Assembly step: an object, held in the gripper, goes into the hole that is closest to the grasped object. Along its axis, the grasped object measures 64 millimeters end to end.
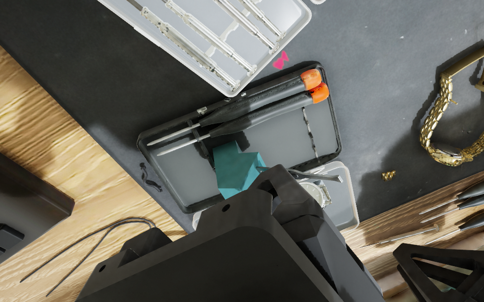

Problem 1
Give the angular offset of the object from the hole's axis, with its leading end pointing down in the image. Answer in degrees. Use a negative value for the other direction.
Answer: -4.0
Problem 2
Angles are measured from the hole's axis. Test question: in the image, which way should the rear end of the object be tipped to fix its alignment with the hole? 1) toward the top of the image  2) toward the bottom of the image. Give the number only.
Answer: 1
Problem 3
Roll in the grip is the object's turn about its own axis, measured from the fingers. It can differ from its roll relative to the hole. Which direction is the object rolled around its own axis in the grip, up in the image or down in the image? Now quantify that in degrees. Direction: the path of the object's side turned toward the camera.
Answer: Unclear from this view: probably between 29.0° up and 11.0° down. A closer look or another angle would help.
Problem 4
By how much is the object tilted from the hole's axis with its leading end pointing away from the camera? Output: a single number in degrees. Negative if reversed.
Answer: 24.3
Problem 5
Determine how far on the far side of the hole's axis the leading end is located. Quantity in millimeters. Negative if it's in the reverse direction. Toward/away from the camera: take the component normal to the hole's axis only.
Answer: -5.5
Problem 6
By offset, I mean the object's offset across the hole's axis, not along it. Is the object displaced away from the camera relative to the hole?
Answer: No
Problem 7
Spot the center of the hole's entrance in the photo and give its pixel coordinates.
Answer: (260, 166)
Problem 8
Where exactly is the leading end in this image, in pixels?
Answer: (258, 171)
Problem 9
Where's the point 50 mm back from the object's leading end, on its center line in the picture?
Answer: (318, 176)
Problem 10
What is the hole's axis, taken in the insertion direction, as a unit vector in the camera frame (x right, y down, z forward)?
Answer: [-0.83, 0.06, 0.56]
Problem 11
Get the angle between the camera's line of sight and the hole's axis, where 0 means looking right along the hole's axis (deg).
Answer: 59.0°
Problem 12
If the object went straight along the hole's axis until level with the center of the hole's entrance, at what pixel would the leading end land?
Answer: (256, 171)
